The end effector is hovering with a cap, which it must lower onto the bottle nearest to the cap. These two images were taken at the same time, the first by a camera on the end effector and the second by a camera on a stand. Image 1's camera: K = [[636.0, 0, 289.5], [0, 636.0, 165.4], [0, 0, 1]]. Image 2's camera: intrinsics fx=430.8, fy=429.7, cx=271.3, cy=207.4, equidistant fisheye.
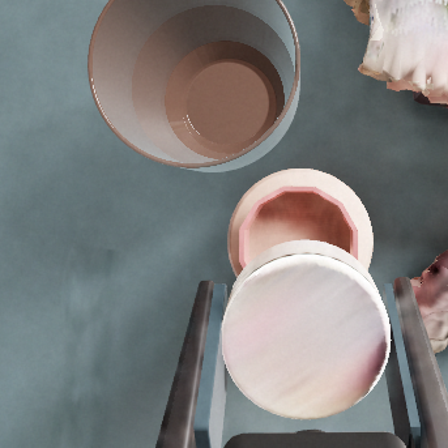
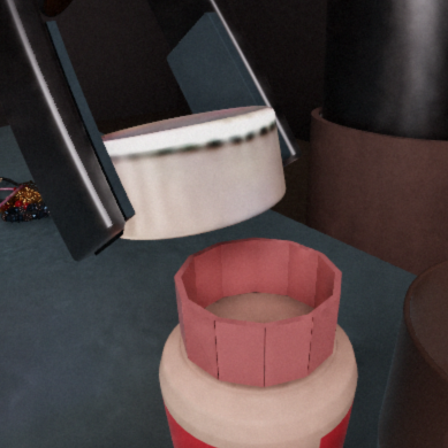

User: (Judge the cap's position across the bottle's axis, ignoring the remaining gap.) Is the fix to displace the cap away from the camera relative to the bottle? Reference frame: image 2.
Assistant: No

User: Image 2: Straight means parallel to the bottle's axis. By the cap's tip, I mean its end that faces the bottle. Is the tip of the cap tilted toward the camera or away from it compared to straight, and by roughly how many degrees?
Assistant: Toward the camera, 7°
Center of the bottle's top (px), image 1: [298, 245]
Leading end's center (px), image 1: [304, 313]
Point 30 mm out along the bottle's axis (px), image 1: [296, 252]
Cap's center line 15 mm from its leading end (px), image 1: [305, 334]
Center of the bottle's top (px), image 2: [258, 275]
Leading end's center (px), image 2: [194, 206]
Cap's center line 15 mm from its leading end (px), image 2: [180, 139]
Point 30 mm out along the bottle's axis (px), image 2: [260, 133]
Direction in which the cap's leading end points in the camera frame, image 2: [0.15, 0.95, 0.29]
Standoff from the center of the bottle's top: 11.2 mm
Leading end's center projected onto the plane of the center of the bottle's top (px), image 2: [196, 251]
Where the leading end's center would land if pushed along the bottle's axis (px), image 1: [304, 306]

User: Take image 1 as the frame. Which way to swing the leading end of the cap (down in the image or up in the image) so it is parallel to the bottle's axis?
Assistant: Down

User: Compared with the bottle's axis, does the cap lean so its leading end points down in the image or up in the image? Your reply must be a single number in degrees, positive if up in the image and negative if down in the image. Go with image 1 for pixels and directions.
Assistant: 11

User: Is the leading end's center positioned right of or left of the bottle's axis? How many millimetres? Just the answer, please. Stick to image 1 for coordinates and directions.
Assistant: Right, 1.7 mm

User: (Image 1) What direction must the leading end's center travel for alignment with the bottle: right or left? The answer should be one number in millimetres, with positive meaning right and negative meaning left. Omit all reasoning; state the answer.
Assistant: -1.7
